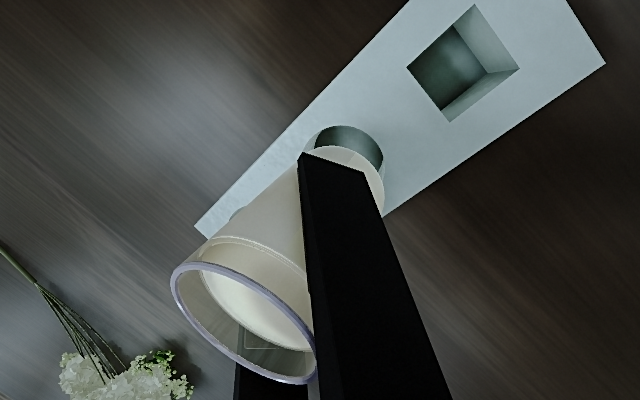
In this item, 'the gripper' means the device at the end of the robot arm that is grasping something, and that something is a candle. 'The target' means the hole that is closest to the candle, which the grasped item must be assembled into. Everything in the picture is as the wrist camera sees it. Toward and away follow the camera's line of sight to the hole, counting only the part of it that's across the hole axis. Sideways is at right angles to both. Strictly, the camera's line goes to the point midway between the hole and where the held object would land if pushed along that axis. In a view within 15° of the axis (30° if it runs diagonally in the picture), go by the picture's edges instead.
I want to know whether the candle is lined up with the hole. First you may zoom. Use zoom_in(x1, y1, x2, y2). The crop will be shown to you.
zoom_in(210, 30, 550, 370)
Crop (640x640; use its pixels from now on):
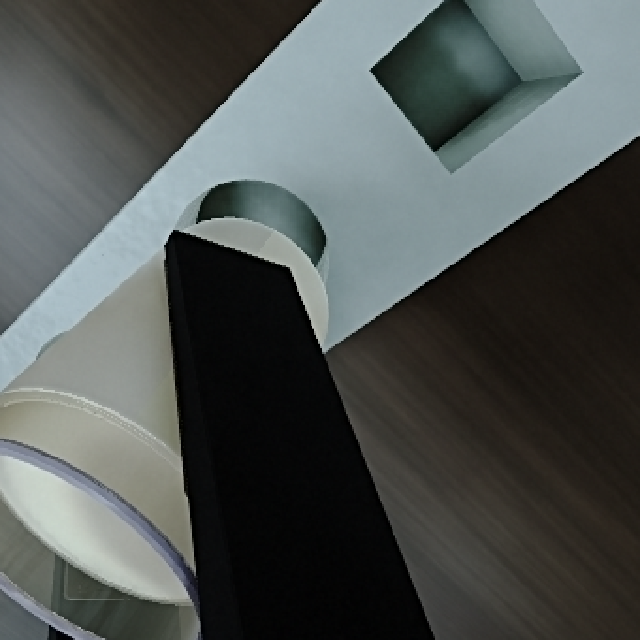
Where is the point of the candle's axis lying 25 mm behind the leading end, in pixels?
(206, 349)
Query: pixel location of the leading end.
(240, 299)
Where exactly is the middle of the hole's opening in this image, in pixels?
(246, 262)
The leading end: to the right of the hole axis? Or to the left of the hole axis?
Right
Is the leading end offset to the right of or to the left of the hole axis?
Right
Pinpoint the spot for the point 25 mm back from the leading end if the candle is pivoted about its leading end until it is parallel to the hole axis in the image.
(226, 336)
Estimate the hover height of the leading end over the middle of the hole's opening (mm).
22.4
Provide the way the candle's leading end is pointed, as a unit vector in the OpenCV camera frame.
[0.39, -0.52, 0.76]
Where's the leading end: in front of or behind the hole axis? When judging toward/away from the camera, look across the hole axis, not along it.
Behind
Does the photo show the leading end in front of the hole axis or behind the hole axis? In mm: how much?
3.7 mm behind
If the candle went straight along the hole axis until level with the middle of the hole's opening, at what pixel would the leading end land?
(250, 275)
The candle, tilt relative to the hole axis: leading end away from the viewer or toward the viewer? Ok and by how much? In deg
14° toward
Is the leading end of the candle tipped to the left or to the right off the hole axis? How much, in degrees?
7° right
